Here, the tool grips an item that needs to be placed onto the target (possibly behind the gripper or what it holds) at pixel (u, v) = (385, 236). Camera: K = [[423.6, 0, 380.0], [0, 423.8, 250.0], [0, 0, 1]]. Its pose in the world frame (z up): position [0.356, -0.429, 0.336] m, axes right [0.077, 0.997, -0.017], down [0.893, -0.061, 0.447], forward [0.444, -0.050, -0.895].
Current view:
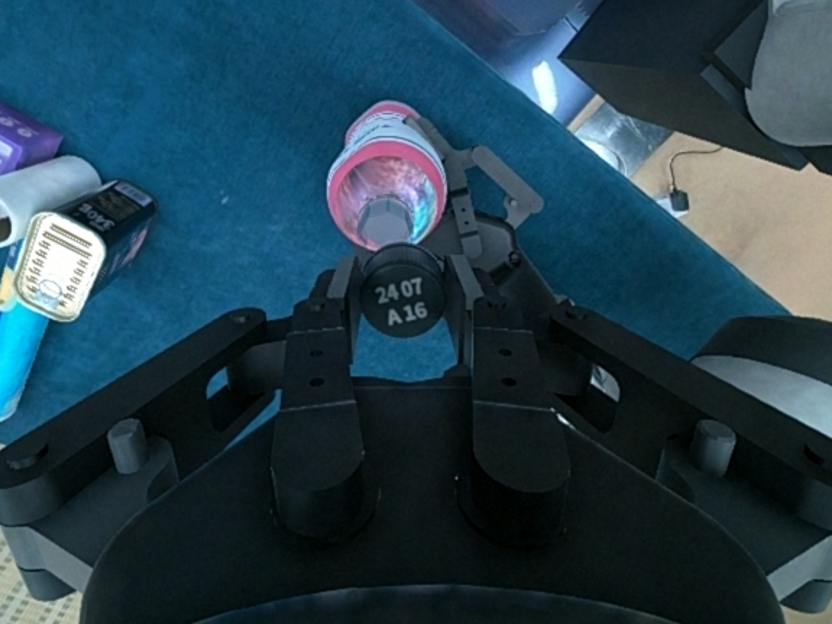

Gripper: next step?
Tilt the item's rear end 6.6° away from the camera, pivoting on its leading end. Shift the item 6.4 mm left and 4.5 mm towards the camera. Then push it straight on.
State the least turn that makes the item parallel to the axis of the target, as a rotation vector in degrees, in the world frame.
[0, 7, 0]
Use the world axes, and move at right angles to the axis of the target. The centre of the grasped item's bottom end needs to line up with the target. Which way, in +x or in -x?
-x
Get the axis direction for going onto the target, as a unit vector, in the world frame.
[0.00, 0.00, -1.00]
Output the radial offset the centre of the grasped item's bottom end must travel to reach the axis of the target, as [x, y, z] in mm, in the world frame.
[-4.8, -6.2, 0.0]
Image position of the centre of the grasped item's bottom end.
(402, 280)
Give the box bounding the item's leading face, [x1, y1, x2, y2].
[361, 241, 442, 316]
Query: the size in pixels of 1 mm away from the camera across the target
2.1
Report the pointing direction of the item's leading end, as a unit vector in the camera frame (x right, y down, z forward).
[0.03, -0.34, 0.94]
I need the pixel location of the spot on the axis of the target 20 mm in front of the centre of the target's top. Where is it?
(385, 257)
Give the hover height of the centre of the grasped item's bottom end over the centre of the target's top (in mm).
30.0 mm
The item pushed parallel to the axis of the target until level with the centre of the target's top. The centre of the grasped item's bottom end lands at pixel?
(400, 245)
